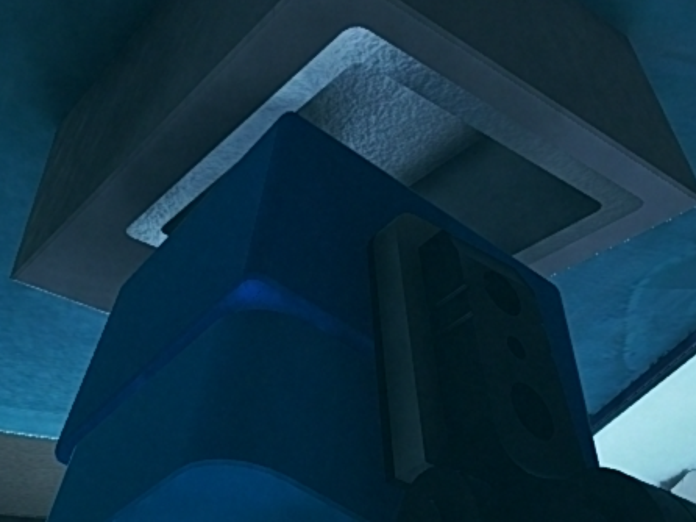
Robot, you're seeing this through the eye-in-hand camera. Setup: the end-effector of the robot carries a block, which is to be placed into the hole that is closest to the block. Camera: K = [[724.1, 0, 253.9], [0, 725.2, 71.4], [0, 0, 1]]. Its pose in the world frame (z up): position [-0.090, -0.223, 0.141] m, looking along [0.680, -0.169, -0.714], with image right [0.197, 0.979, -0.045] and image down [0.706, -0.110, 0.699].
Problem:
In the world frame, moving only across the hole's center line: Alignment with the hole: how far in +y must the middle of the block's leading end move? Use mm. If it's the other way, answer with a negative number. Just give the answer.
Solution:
+10

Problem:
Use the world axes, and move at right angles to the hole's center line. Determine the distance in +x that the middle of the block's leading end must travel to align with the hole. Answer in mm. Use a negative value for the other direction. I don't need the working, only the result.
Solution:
+1

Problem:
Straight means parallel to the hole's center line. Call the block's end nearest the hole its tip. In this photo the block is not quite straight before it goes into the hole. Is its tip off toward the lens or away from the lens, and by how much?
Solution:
Away from the lens, 12.2°

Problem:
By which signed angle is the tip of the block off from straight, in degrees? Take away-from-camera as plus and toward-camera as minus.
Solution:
+12.2°

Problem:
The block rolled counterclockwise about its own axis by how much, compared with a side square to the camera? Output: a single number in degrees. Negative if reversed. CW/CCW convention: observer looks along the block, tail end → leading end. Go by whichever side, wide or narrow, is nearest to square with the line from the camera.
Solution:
-32.9

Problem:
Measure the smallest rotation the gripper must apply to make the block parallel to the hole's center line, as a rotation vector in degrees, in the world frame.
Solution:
[-5, 13, 0]

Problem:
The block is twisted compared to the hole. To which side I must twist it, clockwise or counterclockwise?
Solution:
Clockwise

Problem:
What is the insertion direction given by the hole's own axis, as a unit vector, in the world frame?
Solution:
[0.00, 0.00, -1.00]

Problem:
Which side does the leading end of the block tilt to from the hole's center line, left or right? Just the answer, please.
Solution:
Right
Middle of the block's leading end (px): (325, 285)
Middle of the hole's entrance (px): (371, 219)
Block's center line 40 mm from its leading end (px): (302, 486)
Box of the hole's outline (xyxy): [156, 58, 606, 324]
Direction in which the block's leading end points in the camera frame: [0.17, -0.54, 0.83]
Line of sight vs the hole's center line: 55.9°
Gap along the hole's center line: 16 mm
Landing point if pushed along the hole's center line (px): (323, 219)
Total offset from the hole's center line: 10 mm
